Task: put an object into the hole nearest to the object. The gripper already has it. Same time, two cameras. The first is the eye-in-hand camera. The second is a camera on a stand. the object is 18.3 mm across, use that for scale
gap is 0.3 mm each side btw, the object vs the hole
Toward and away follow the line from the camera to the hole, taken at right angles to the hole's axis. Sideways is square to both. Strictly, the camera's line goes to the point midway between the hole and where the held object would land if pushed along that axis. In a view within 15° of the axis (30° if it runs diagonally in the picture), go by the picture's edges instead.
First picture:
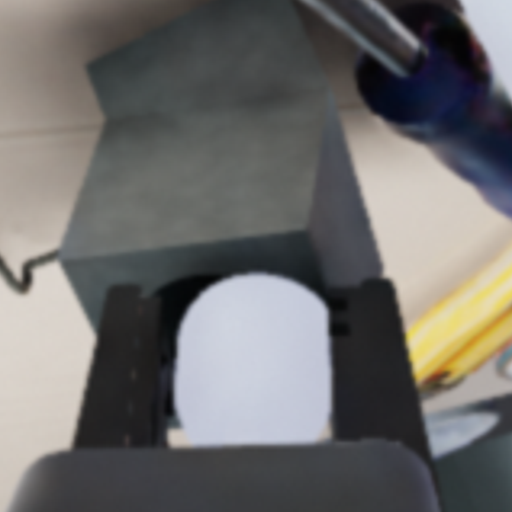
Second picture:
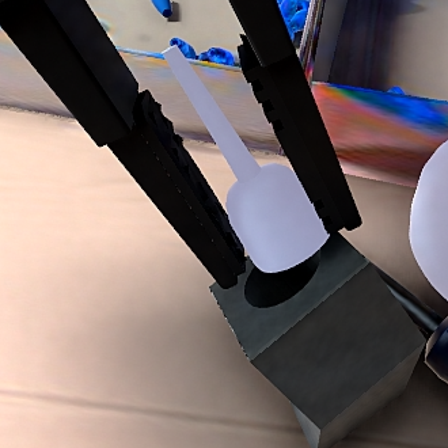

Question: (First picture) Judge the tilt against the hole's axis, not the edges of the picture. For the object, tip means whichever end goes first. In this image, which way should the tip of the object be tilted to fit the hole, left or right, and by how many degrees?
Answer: Right, 3 degrees
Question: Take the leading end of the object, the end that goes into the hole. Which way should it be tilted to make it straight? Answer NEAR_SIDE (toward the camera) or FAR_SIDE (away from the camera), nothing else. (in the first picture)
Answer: NEAR_SIDE
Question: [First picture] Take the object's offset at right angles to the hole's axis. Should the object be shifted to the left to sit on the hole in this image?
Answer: Yes
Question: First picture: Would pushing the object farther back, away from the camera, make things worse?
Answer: No
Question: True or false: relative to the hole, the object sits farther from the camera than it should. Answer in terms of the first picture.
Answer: False
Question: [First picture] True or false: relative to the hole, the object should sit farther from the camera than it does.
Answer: True
